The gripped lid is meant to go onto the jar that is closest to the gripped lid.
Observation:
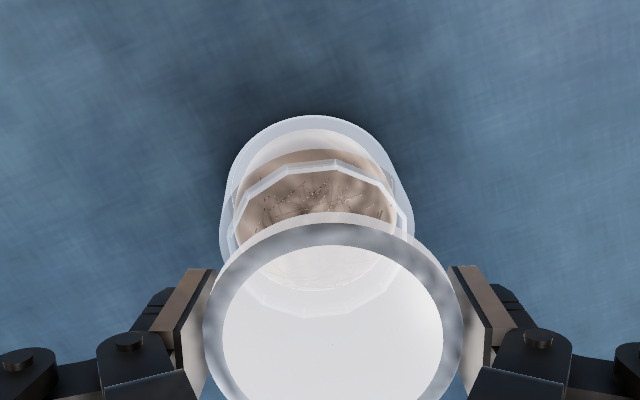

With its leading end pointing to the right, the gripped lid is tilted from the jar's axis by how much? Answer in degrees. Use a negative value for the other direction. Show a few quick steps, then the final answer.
Leading end at [332, 327]
10 mm back along its center line: [332, 352]
If it were straight, that would be at [336, 356]
The difference has a component of 3.3 px to the left
At about 4.34 px/mm, that's 3.3 / 4.34 = 0.8 mm
Its back end leans asin(0.8 / 10) = 5° that way, so its leading end points to the right
So: +5
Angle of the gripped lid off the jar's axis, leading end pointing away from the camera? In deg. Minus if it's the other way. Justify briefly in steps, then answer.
Leading end at [332, 327]
10 mm back along its center line: [332, 352]
If it were straight, that would be at [336, 356]
The difference has a component of 4.6 px nearer to the camera
At about 3.24 px/mm, that's 4.6 / 3.24 = 1.4 mm
Its back end leans asin(1.4 / 10) = 8° that way, so its leading end points further from the camera
So: +8
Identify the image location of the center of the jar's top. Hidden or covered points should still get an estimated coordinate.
[319, 247]
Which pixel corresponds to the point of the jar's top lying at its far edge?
[328, 318]
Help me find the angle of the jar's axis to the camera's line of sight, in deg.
34°
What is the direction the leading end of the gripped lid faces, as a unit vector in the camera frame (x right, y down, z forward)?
[0.02, -0.36, 0.93]
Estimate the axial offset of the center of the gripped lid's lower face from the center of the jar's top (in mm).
37.0 mm
